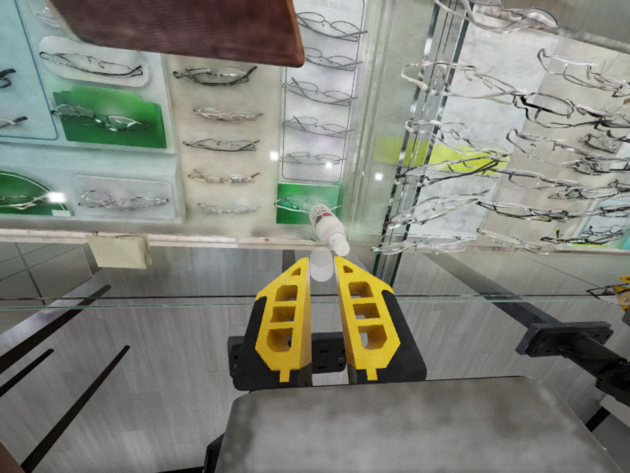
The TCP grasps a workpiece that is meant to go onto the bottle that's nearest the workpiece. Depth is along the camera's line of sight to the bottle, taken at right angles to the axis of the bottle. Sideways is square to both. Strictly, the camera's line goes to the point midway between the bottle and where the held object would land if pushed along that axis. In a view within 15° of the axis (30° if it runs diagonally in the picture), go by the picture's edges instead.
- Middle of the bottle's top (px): (342, 250)
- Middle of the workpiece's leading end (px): (321, 257)
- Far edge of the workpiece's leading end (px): (325, 266)
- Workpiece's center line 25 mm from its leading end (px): (321, 271)
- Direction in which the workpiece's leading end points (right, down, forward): [0.02, -0.25, 0.97]
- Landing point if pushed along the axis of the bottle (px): (317, 248)
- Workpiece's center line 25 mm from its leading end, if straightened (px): (327, 275)

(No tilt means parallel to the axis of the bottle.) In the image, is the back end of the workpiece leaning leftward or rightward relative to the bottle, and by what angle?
Leftward, 5°

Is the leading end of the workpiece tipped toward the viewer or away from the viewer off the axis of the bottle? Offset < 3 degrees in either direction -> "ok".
Away

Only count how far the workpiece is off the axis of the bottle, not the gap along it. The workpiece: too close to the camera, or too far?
Too close
